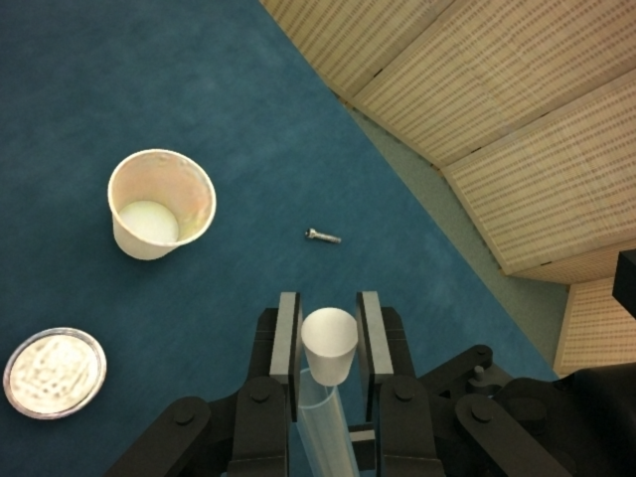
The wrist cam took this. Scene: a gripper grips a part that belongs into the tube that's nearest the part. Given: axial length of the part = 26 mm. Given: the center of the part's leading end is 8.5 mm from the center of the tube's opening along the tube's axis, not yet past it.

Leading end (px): x=329, y=368
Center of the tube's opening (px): x=310, y=385
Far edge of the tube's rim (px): x=306, y=369
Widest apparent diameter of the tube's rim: 46 px
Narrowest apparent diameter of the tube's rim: 35 px
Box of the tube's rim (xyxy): [288, 368, 333, 405]
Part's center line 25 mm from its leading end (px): x=330, y=332
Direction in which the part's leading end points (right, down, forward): [0.01, 0.73, 0.68]
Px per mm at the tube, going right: 2.5
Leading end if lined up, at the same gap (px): x=306, y=371
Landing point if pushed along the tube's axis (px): x=333, y=383
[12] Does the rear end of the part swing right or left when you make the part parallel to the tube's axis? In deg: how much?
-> Left, 7°
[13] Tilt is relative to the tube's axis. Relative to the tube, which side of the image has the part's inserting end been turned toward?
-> Left
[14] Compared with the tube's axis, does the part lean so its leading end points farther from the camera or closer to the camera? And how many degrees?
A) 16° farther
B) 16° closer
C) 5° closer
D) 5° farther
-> A
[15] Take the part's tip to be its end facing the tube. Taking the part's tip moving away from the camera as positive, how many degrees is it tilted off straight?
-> 16°
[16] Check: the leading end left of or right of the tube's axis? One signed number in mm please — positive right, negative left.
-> 9
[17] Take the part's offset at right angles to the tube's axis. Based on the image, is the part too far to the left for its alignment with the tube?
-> No
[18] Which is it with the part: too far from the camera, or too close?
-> Too close to the camera, 2 mm.
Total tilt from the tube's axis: 18°
